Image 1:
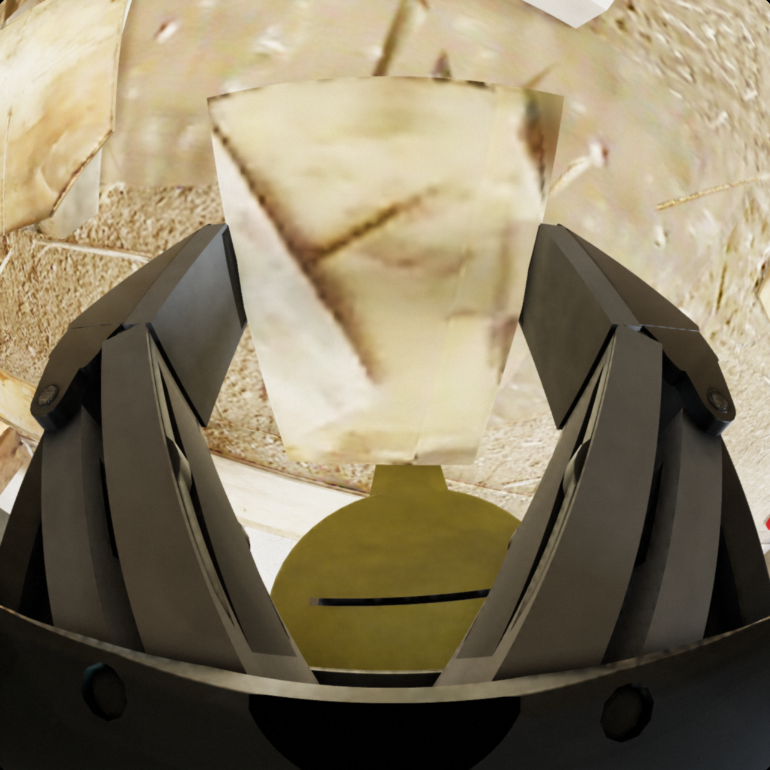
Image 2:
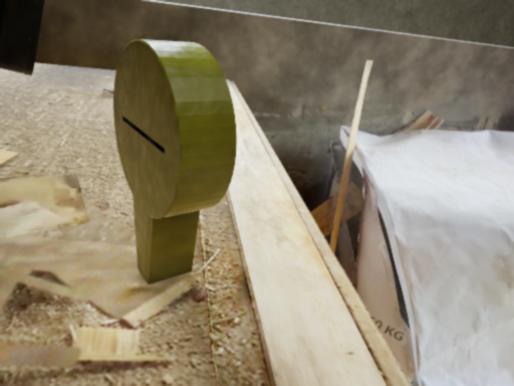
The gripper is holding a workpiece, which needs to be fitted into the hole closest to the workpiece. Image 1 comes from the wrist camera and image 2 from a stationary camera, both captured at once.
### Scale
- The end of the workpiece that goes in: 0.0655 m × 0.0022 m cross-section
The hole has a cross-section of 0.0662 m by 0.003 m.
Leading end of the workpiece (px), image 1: [381, 463]
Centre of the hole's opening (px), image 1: [412, 600]
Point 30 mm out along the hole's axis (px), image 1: [405, 560]
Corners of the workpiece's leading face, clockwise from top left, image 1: [290, 457], [471, 460], [472, 465], [289, 462]
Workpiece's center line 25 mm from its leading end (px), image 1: [382, 401]
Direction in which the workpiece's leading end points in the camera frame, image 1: [-0.02, 0.83, 0.56]
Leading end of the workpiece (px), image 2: [83, 196]
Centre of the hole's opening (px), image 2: [141, 132]
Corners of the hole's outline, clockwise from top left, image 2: [122, 115], [164, 148], [164, 153], [122, 119]
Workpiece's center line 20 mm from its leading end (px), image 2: [43, 200]
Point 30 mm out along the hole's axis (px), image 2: [89, 136]
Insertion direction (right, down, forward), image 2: [0.81, -0.16, 0.57]
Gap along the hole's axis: 36.9 mm
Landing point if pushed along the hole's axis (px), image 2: [145, 186]
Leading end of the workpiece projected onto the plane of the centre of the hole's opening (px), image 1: [393, 526]

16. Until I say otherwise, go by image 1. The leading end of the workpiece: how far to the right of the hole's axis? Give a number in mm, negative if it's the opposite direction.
-1.8

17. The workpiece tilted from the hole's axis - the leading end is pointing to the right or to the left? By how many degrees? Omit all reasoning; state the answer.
8° left

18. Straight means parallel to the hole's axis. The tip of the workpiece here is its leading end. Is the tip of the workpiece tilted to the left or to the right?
The tip is tilted to the left.

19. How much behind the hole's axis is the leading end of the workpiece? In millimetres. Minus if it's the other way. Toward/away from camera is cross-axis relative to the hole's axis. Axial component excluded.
33.2

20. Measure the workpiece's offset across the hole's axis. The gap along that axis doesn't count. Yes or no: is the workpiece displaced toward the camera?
No
